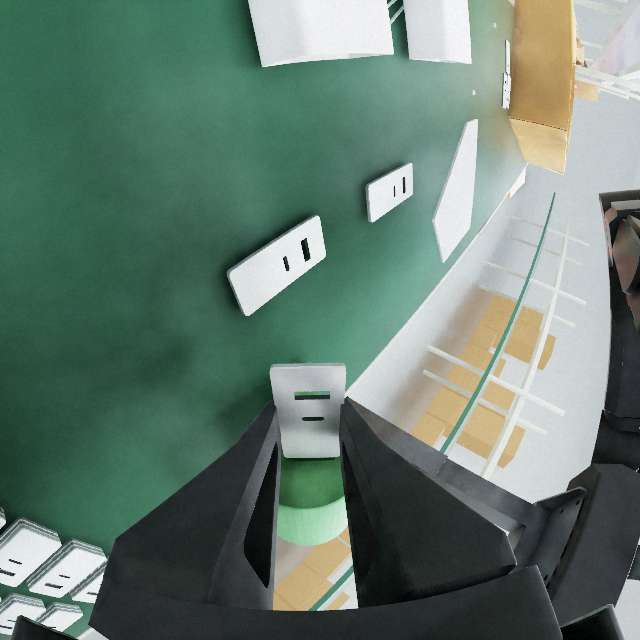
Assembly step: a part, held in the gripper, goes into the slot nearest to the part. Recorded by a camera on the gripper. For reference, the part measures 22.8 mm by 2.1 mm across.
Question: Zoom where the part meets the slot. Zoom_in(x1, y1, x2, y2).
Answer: zoom_in(220, 350, 390, 520)
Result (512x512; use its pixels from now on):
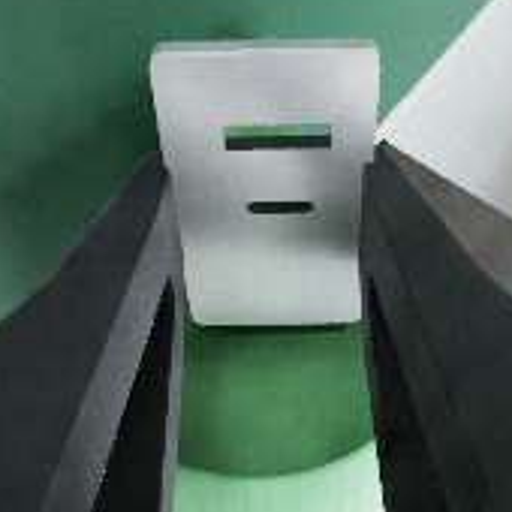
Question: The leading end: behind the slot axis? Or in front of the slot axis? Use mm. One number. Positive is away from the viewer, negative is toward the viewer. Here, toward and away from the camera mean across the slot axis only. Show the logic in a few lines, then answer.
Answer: Leading end at (277, 318), slot at (256, 319)
Gap along the axis ≈ 2.7 mm
Pushed straight in, it lands at (277, 328)
Its miss has a component of 9.5 px toward the viewer
Scale that way ≈ 6.0 px/mm
Offset = 9.5 / 6.0 = 1.6 mm
Answer: -1.6
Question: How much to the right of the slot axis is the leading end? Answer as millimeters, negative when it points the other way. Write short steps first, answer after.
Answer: Leading end at (277, 318), slot at (256, 319)
Gap along the axis ≈ 2.7 mm
Pushed straight in, it lands at (277, 328)
Its miss has a component of 21.4 px to the right
Scale that way ≈ 7.25 px/mm
Offset = 21.4 / 7.25 = 3.0 mm
Answer: 3.0
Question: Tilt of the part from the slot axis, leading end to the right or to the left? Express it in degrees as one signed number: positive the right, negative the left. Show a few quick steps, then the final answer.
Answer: Leading end at (277, 318)
50 mm back along its center line: (264, 53)
If it were straight, that would be at (272, 49)
The difference has a component of 8.0 px to the left
At about 10.19 px/mm, that's 8.0 / 10.19 = 0.8 mm
Its tail end leans asin(0.8 / 50) = 1° that way, so its leading end points to the right
Answer: 1
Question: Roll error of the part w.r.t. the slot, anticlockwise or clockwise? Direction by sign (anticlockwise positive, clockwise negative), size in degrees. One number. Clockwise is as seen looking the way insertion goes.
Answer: -1
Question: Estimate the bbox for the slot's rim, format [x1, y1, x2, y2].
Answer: [162, 300, 350, 336]
